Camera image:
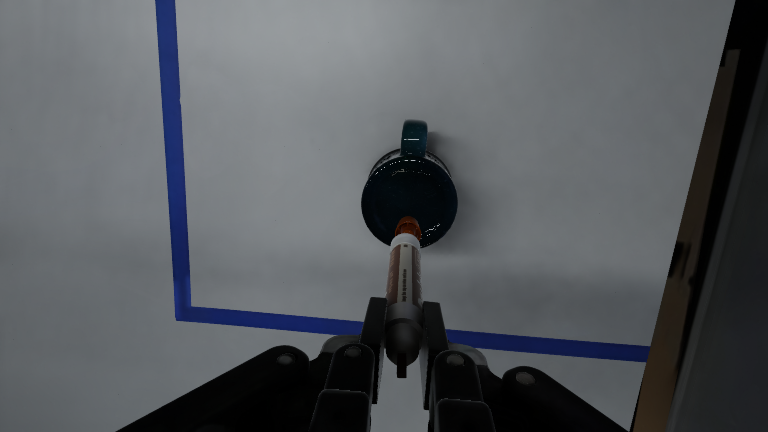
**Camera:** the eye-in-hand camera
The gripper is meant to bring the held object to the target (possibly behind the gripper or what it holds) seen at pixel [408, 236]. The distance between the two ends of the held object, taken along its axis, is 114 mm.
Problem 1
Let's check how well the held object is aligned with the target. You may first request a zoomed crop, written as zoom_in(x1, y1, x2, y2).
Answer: zoom_in(360, 190, 460, 290)
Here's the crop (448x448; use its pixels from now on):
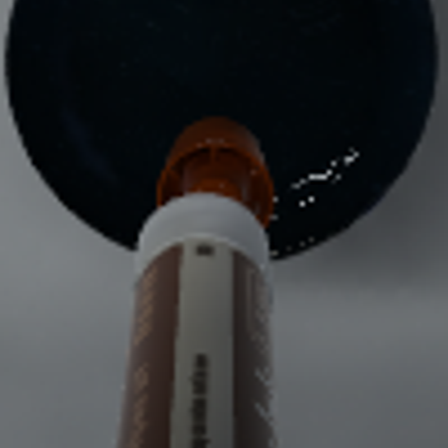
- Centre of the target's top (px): (215, 209)
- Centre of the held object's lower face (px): (203, 254)
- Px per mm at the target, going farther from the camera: 6.4
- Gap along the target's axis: 23.3 mm
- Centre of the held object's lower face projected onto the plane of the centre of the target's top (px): (204, 206)
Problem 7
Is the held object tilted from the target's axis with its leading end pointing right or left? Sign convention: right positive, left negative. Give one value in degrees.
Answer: 0
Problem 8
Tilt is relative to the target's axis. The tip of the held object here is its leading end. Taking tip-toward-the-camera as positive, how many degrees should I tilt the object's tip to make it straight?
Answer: -4 degrees
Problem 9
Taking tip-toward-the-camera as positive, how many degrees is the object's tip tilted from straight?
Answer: 4 degrees
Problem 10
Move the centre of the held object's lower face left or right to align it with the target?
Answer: Right
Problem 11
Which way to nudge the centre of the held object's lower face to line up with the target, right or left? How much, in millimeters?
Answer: Right, 1.6 mm
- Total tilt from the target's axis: 4 degrees
